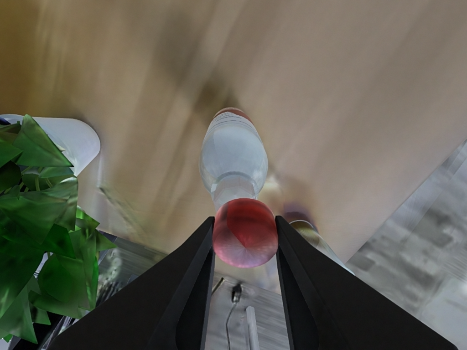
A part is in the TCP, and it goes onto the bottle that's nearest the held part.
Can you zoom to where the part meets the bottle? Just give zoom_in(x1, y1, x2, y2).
zoom_in(190, 160, 290, 260)
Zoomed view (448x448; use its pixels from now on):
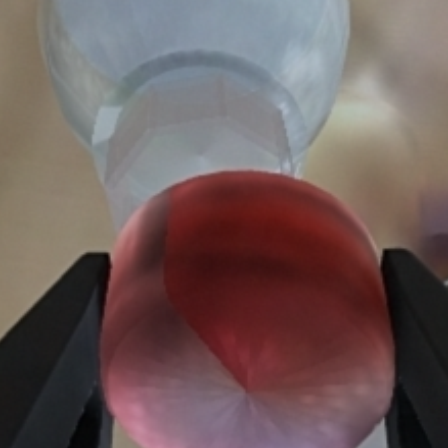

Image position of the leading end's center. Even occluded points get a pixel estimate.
(245, 278)

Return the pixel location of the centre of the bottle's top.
(202, 203)

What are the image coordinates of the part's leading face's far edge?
(253, 374)

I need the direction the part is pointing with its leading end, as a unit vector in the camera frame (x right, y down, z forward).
[0.03, -0.51, 0.86]

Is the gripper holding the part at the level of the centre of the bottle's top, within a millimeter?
No

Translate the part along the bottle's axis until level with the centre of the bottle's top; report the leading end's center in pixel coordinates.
(236, 203)

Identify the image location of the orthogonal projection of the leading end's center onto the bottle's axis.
(207, 278)

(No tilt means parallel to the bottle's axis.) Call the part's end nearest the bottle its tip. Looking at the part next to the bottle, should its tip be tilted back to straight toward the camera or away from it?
Its tip should be tilted back away from the camera.

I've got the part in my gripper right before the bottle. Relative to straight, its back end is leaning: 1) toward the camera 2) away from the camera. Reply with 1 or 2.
2

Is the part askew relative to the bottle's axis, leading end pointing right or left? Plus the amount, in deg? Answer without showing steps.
Right, 3.5 degrees

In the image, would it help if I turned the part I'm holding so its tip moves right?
No
